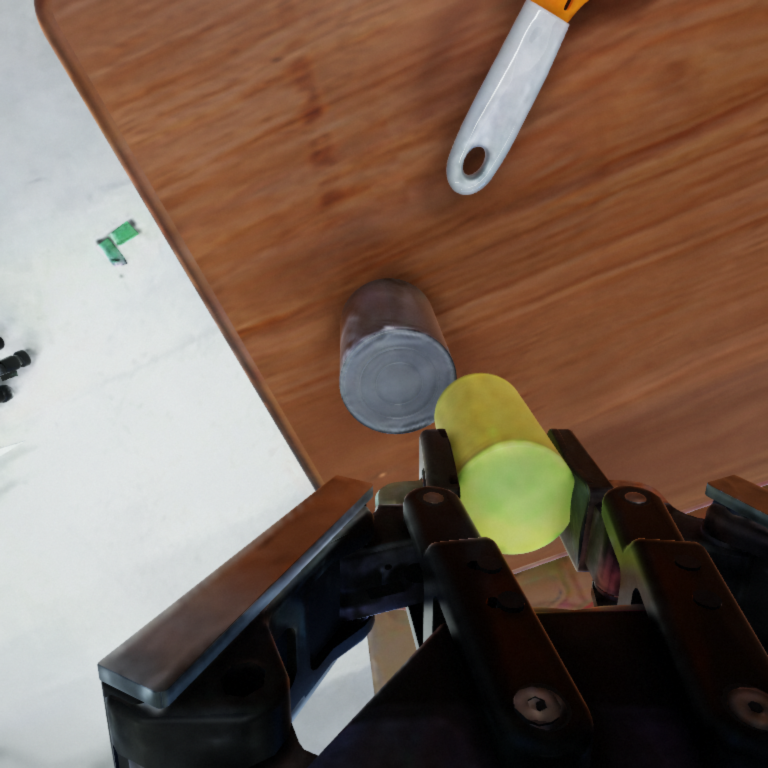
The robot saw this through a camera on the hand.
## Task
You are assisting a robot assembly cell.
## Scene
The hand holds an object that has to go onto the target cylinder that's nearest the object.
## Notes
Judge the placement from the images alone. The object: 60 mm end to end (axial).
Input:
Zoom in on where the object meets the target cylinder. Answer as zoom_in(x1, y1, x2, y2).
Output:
zoom_in(160, 170, 610, 620)
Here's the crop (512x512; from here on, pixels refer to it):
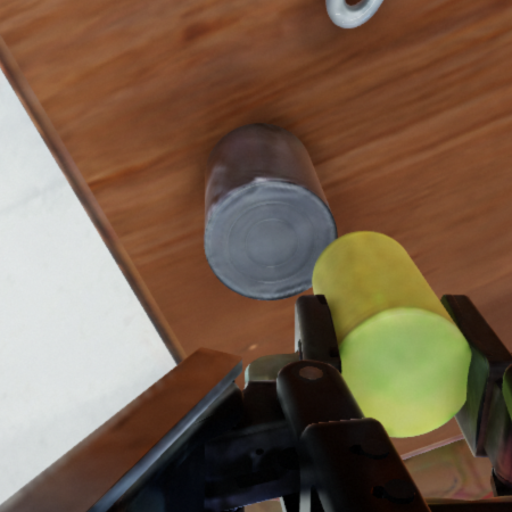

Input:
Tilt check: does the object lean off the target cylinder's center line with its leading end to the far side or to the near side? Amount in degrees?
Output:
Far side, 10°

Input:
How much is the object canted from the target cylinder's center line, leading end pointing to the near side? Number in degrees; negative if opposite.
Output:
-10

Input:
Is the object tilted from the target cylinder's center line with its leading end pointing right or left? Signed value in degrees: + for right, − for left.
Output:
1

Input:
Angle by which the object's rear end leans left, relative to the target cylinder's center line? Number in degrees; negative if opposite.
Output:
1

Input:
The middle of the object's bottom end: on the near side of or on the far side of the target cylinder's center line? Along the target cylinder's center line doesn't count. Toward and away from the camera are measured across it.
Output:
Far side

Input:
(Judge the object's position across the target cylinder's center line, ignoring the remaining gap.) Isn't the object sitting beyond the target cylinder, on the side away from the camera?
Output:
Yes

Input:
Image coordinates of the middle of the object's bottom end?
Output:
(362, 278)

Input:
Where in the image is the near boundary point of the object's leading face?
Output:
(349, 232)

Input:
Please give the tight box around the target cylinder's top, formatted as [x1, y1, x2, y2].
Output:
[203, 181, 338, 301]

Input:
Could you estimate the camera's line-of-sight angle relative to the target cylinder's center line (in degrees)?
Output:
27°

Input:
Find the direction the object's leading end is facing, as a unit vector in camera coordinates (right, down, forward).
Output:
[0.01, -0.29, 0.96]

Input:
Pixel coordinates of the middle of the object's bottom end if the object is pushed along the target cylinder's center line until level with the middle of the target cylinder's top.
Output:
(347, 241)

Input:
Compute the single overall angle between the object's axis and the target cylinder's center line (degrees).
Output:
10°
